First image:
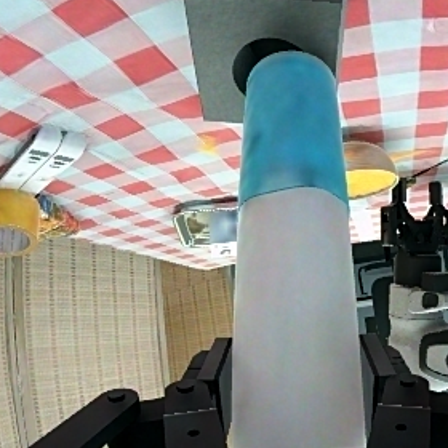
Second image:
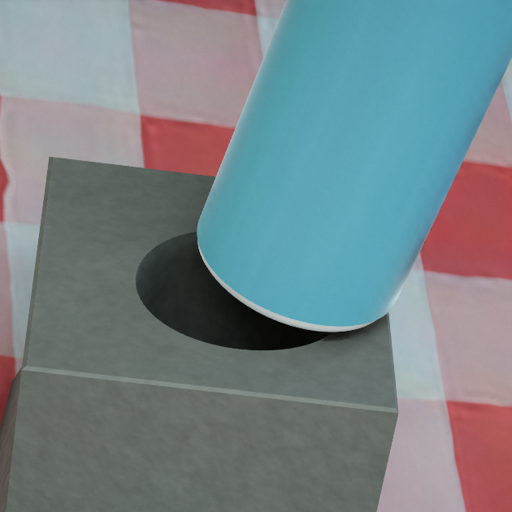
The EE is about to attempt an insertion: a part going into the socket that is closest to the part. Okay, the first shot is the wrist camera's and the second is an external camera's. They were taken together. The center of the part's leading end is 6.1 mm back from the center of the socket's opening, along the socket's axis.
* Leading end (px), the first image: [290, 82]
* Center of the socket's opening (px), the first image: [274, 75]
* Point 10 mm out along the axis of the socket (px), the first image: [270, 85]
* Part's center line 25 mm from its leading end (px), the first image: [291, 114]
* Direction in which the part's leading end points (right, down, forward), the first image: [-0.03, -0.91, 0.41]
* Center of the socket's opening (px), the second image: [241, 288]
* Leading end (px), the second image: [291, 269]
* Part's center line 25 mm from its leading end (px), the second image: [331, 177]
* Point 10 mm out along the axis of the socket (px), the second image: [247, 249]
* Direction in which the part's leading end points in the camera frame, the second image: [-0.30, 0.75, 0.59]
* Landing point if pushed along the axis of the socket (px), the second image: [287, 293]
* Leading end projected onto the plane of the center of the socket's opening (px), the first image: [292, 76]
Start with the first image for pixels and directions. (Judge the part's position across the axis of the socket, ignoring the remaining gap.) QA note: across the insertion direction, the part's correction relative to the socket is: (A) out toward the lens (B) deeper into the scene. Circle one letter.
B
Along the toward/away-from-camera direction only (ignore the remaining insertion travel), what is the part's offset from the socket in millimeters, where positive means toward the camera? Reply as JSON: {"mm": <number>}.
{"mm": 3.0}
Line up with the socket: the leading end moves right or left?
Left
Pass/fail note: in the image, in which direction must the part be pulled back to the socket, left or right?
Left
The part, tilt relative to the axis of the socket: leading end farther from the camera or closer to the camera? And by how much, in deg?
1° closer
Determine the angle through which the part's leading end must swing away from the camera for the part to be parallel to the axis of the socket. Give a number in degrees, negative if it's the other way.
+1
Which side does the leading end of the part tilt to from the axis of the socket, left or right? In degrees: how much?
11° left
